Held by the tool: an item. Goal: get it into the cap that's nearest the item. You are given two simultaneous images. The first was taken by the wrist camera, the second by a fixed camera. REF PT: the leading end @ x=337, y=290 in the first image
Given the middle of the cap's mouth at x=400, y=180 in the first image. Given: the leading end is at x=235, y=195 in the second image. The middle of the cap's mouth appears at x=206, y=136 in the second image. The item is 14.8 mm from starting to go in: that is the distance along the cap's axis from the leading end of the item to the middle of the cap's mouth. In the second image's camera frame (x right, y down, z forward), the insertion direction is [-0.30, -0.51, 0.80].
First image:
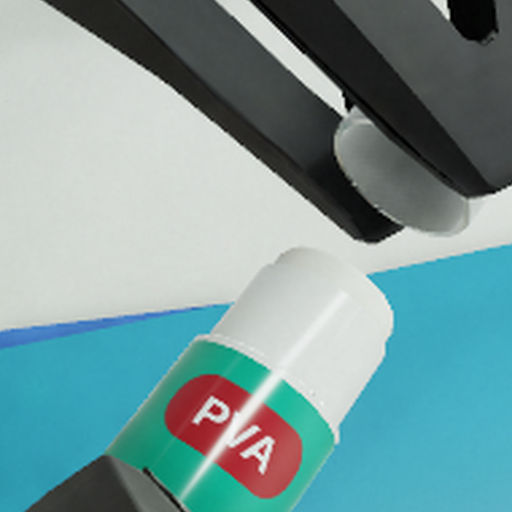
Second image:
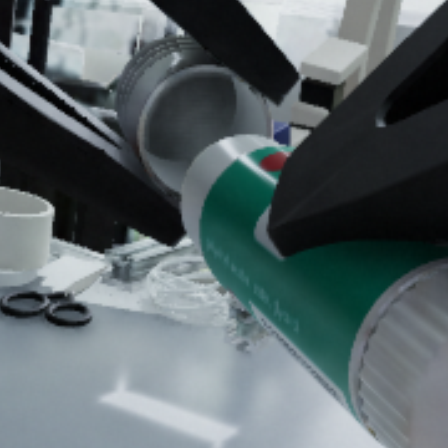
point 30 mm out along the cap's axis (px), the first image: x=246, y=372
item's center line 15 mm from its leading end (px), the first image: x=265, y=390
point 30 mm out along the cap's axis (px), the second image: x=258, y=201
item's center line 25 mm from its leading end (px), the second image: x=300, y=246
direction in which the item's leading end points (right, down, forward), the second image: [-0.37, -0.45, 0.81]
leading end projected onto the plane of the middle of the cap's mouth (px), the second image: x=211, y=164
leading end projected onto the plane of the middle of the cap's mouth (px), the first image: x=406, y=202

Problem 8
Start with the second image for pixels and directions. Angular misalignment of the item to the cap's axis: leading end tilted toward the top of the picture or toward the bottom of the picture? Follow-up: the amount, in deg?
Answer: 3 degrees down

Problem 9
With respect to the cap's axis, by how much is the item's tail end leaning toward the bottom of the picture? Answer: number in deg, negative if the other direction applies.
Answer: -3

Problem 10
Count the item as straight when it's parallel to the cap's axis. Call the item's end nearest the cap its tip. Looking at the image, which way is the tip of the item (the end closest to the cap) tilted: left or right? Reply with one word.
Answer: left

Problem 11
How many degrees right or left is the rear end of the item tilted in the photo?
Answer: 4° right.

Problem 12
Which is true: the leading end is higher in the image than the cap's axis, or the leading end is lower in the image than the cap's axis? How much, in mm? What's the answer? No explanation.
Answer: 4.0 mm lower

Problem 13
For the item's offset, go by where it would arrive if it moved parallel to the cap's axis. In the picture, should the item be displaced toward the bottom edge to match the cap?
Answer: No
